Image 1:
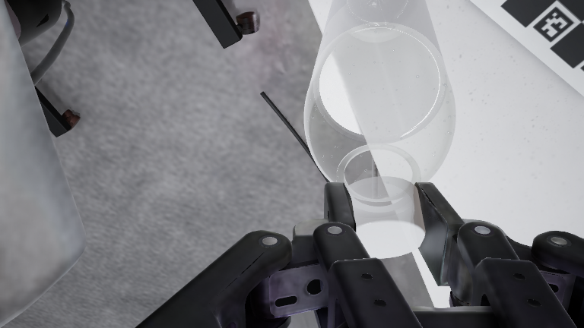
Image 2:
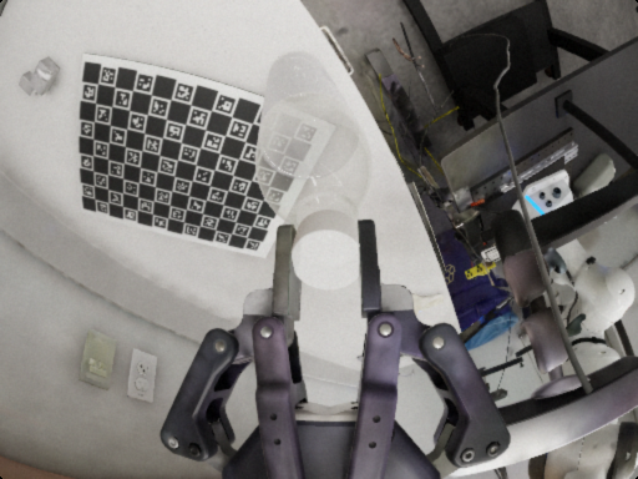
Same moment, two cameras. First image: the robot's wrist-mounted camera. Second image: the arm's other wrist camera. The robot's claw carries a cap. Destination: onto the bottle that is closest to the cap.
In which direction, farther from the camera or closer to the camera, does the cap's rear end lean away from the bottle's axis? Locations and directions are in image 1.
farther
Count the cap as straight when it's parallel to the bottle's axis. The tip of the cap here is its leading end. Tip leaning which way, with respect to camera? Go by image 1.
Toward the camera.
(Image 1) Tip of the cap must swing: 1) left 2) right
2
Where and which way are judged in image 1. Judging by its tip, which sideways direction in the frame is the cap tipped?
Left
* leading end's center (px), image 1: (378, 198)
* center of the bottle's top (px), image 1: (377, 181)
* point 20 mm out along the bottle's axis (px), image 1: (378, 215)
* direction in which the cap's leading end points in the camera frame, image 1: [0.00, -0.81, 0.59]
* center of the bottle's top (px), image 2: (325, 221)
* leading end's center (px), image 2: (328, 239)
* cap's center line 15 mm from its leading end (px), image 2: (327, 258)
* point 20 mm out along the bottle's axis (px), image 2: (331, 254)
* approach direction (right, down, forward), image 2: [-0.12, -0.74, 0.66]
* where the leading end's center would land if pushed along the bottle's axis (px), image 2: (325, 222)
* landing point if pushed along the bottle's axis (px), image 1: (377, 180)
